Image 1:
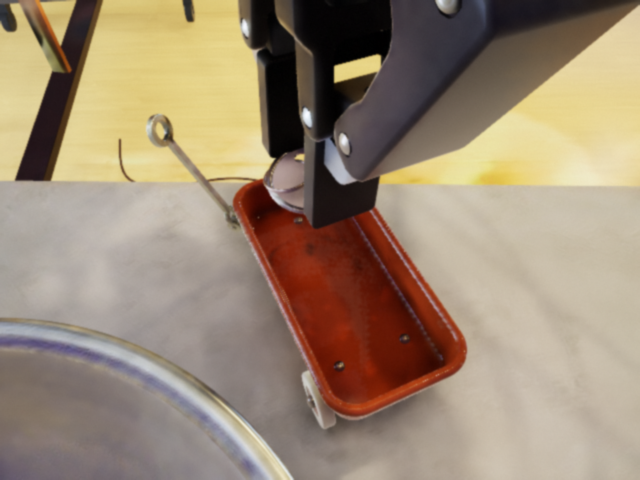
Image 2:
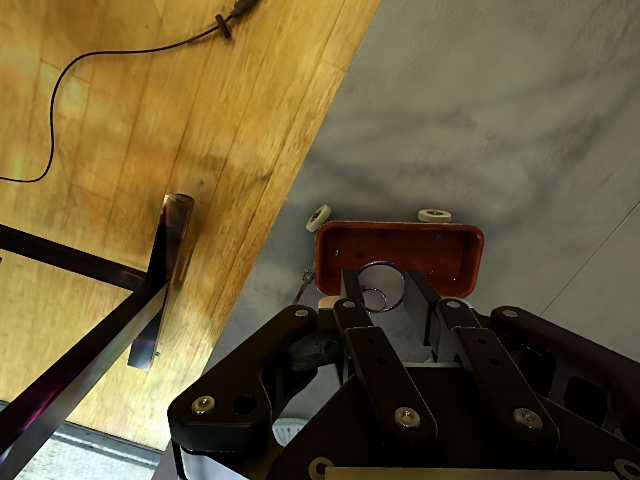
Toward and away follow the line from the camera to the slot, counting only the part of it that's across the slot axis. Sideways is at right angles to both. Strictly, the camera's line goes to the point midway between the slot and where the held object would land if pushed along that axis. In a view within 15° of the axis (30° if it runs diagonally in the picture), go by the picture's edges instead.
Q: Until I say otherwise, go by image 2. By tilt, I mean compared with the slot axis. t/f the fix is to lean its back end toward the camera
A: true
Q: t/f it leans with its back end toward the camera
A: false
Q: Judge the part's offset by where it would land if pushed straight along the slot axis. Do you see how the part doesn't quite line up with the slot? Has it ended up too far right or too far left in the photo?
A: It's ended up too far left.
